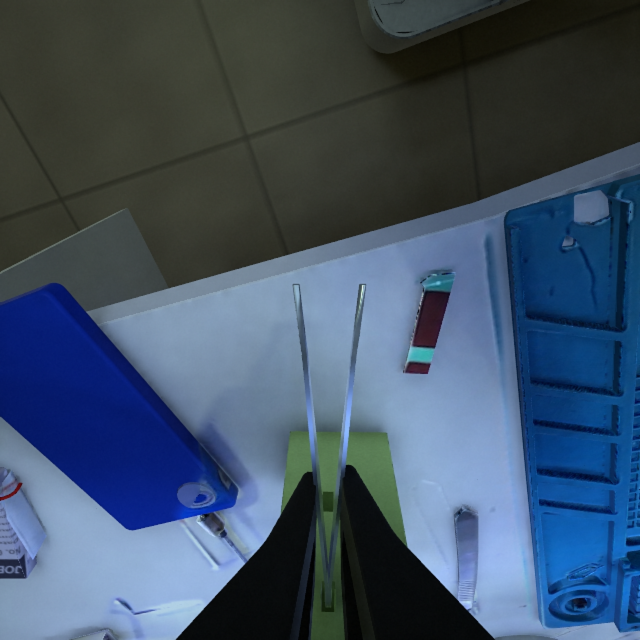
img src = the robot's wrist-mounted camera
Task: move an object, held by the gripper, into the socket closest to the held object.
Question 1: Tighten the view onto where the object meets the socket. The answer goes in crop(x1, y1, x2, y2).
crop(260, 520, 380, 640)
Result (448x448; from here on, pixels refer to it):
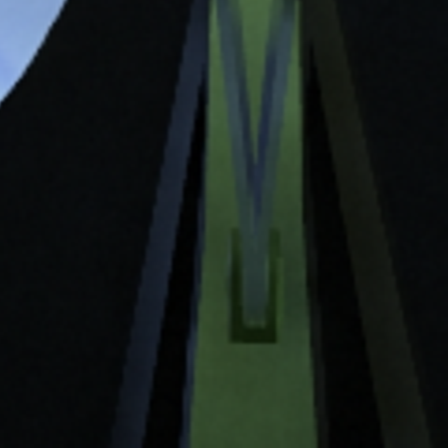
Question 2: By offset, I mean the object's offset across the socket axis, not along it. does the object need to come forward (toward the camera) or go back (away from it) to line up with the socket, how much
back, 1.6 mm
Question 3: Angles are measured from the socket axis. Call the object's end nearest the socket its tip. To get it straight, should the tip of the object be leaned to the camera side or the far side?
Lean it 4.3° to the camera side.
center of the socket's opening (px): x=254, y=284
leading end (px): x=254, y=297
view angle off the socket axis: 27.6°
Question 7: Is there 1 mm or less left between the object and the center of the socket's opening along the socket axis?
yes
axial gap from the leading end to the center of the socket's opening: 0.9 mm
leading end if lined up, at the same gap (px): x=254, y=279
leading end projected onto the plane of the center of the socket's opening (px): x=254, y=302
